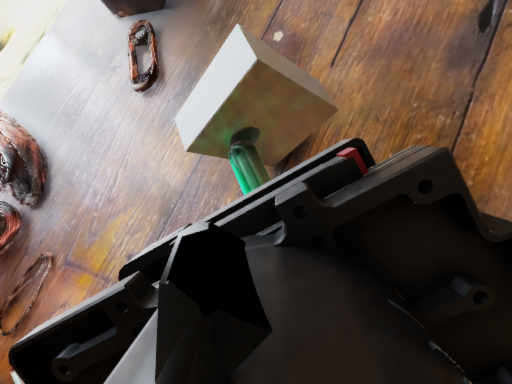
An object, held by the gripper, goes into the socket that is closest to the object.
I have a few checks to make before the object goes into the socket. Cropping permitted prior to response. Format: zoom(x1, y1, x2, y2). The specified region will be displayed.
zoom(180, 110, 280, 210)
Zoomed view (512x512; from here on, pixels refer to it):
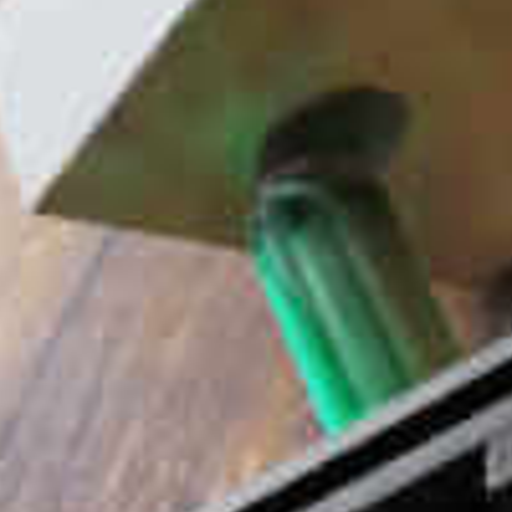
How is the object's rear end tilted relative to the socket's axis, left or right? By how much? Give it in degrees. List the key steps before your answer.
Leading end at [298, 178]
20 mm back along its center line: [357, 308]
If it were straight, that would be at [354, 307]
The difference has a component of 2.5 px right
At about 8.3 px/mm, that's 2.5 / 8.3 = 0.3 mm
Its rear end leans asin(0.3 / 20) = 1° that way, so its leading end points left
=> Right, 1 degree
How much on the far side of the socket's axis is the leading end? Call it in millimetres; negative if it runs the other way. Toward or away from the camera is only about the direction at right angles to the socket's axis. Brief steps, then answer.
Leading end at [298, 178], socket at [333, 144]
Gap along the axis ≈ 3.9 mm
Pushed straight in, it lands at [287, 154]
Its miss has a component of 9.3 px to the near side
Scale that way ≈ 4.56 px/mm
Offset = 9.3 / 4.56 = 2.0 mm
=> -2.0
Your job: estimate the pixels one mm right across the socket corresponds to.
7.8
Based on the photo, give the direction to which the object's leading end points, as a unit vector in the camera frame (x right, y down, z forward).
[-0.38, -0.85, 0.36]
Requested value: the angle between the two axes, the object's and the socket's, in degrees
2 degrees
